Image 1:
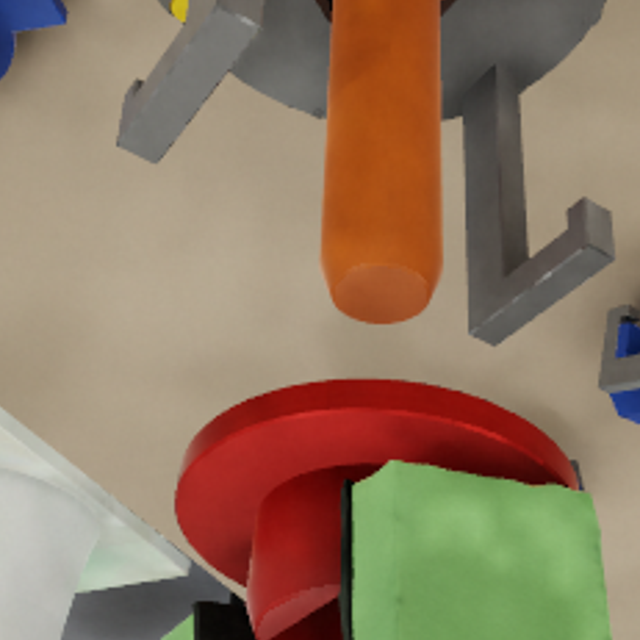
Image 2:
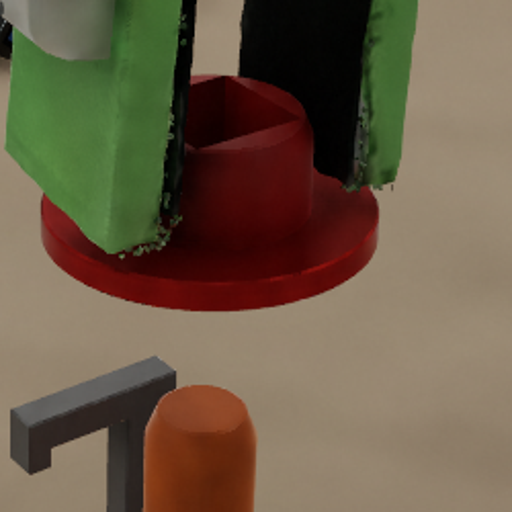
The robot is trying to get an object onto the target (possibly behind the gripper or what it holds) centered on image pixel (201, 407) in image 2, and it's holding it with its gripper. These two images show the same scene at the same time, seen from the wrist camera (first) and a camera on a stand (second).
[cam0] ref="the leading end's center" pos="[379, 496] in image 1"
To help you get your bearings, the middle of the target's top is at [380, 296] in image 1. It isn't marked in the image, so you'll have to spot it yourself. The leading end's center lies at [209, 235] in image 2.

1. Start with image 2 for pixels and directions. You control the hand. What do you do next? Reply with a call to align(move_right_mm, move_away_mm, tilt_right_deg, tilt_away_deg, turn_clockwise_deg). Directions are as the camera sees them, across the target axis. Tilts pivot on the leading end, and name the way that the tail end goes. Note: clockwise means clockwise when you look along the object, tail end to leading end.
align(-0.2, 0.3, 1, -5, 0)

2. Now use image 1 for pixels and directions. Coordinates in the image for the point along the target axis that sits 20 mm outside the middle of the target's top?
[377, 451]

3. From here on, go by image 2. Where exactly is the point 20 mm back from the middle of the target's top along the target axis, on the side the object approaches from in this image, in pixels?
[206, 270]

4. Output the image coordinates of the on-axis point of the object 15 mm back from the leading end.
[211, 119]

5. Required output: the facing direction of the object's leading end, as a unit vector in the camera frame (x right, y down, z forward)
[-0.02, 0.85, 0.52]

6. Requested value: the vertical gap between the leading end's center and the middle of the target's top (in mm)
25.1 mm

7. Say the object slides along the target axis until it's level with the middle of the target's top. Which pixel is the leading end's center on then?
[203, 409]

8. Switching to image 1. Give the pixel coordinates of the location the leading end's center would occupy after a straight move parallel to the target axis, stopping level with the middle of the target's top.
[383, 297]

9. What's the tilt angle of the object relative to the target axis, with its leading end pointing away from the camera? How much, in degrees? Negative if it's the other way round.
4.1

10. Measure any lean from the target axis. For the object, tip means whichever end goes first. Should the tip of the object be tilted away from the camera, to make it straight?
No
